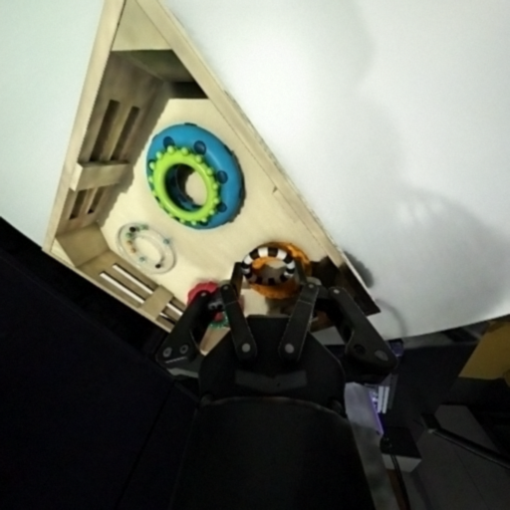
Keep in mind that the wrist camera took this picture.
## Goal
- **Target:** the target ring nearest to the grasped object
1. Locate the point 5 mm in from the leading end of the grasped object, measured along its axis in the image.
(267, 268)
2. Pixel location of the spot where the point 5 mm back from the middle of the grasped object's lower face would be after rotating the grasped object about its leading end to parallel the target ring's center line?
(267, 267)
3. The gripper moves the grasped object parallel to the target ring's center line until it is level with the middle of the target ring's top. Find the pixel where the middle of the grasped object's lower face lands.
(268, 261)
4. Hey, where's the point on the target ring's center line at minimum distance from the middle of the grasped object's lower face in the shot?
(275, 282)
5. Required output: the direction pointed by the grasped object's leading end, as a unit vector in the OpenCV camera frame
[0.04, -0.70, 0.72]
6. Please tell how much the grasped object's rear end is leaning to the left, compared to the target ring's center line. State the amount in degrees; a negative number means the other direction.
-7
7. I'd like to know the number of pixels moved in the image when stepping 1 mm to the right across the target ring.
0.8
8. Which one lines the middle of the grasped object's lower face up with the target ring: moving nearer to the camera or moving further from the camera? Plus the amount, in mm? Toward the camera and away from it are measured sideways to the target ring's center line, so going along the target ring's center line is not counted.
further, 25 mm
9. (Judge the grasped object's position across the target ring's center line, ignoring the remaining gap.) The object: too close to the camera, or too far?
Too close
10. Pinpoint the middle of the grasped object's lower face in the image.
(267, 265)
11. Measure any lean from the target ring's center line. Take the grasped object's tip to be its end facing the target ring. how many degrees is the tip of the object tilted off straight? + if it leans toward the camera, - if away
+11°
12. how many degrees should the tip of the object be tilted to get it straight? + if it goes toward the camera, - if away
-11°
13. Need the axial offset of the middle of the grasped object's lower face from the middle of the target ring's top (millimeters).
8 mm
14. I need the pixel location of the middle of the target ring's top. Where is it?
(276, 277)
